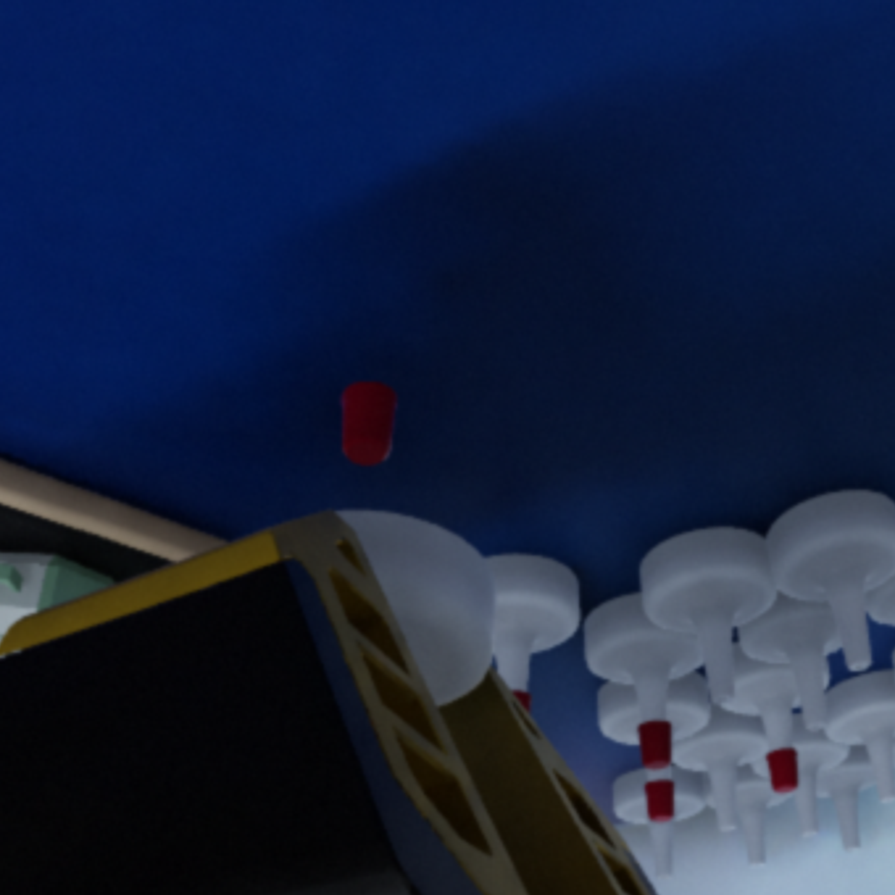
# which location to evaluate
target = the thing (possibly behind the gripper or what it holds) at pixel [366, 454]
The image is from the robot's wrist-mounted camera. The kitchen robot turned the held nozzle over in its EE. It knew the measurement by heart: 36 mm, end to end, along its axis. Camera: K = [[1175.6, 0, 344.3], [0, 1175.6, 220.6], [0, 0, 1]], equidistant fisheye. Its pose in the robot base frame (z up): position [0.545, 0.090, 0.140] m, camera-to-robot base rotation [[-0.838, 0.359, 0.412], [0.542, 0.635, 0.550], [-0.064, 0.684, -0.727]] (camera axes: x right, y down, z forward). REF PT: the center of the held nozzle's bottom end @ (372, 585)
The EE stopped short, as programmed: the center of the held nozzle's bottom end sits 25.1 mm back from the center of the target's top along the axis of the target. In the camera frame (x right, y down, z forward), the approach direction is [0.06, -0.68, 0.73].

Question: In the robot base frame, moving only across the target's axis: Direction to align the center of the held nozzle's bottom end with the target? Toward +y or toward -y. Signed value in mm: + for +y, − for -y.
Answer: 3.9

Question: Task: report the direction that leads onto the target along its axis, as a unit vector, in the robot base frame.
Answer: [0.00, 0.00, -1.00]
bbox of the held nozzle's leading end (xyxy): [249, 509, 495, 649]

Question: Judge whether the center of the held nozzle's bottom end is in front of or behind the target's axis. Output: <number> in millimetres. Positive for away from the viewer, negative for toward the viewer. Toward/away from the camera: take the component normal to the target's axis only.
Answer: -5.9

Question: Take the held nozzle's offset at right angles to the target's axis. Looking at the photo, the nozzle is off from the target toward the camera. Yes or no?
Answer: Yes
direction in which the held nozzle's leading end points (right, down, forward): [0.11, -0.61, 0.78]

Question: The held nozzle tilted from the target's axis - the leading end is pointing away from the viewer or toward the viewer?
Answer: away

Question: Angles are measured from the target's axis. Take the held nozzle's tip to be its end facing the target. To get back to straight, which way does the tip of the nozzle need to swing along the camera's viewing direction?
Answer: Toward the camera
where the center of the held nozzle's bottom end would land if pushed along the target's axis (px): (380, 430)

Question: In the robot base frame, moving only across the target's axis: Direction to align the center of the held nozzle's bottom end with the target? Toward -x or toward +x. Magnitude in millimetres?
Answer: +x, 4.9 mm
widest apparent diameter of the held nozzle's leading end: 247 px
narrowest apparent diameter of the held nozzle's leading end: 138 px

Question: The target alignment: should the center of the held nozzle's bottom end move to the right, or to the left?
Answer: left

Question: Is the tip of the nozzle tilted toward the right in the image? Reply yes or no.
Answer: yes
